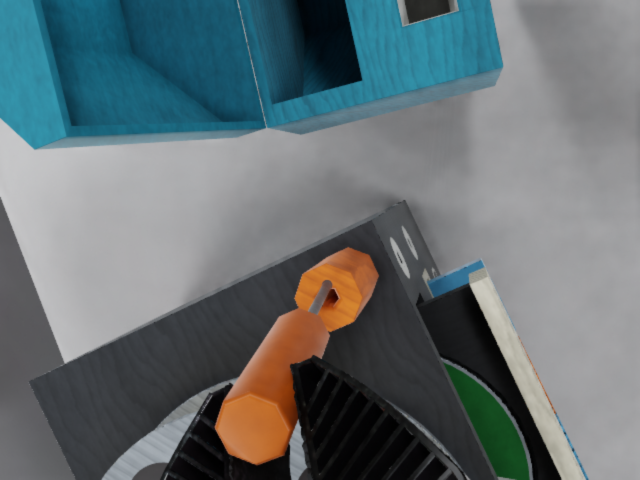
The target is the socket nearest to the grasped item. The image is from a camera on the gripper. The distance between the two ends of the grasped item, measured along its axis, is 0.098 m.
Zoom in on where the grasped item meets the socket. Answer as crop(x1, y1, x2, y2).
crop(270, 220, 370, 320)
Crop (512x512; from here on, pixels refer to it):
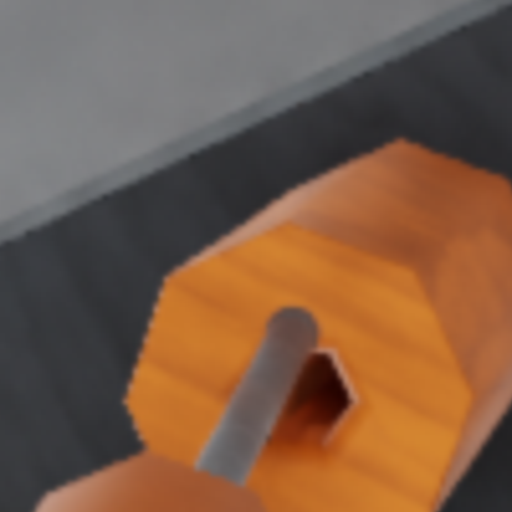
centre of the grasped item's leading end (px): [296, 326]
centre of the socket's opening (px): [296, 399]
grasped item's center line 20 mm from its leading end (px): [248, 419]
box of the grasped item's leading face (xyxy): [269, 300, 323, 351]
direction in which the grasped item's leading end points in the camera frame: [0.15, -0.21, 0.97]
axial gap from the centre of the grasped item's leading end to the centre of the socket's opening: 2.7 mm
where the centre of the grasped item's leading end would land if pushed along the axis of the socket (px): [304, 318]
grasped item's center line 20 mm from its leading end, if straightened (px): [228, 386]
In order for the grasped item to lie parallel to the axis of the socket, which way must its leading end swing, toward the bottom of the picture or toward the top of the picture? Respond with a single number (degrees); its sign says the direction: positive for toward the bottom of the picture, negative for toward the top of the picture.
6
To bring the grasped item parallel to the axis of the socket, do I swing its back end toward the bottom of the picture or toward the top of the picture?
up
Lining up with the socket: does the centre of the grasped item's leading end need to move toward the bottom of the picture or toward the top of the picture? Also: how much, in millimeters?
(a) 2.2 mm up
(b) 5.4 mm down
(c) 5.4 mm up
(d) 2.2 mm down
b
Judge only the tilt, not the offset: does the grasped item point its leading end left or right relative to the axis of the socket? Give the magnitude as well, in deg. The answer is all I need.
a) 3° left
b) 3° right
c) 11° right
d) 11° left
a
